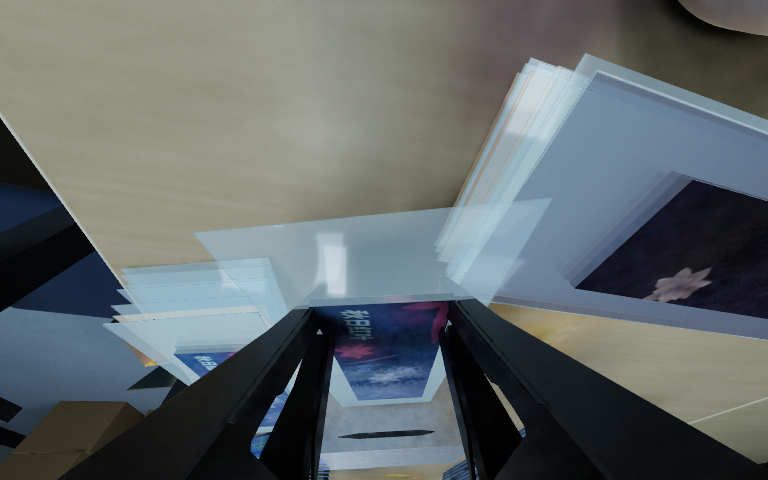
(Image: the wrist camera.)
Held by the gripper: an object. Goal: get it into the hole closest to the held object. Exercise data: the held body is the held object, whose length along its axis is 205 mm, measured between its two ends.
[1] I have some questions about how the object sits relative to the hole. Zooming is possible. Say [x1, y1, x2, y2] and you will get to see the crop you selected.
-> [130, 40, 570, 480]
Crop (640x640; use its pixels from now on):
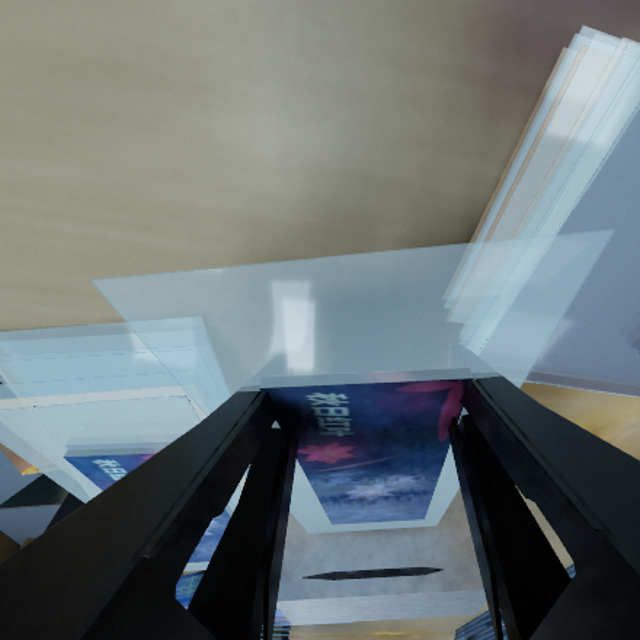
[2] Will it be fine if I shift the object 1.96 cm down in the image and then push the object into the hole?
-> Not yet. Tilt the object's rear end 8 degrees up in the image, pivoting on its leading end. Then make that move, and guide it straight in.
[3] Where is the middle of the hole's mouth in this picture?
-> (372, 573)
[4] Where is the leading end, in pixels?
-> (373, 529)
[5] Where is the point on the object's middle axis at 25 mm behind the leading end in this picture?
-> (372, 520)
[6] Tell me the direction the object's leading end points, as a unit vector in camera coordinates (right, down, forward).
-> [0.02, 0.71, 0.70]
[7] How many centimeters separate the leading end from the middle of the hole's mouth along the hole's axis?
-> Unclear when looking along the axis: about 0.00 to 1.90 cm. A side view would help.
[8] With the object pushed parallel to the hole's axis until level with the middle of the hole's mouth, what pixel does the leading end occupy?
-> (373, 530)
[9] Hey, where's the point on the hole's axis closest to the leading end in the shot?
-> (372, 572)
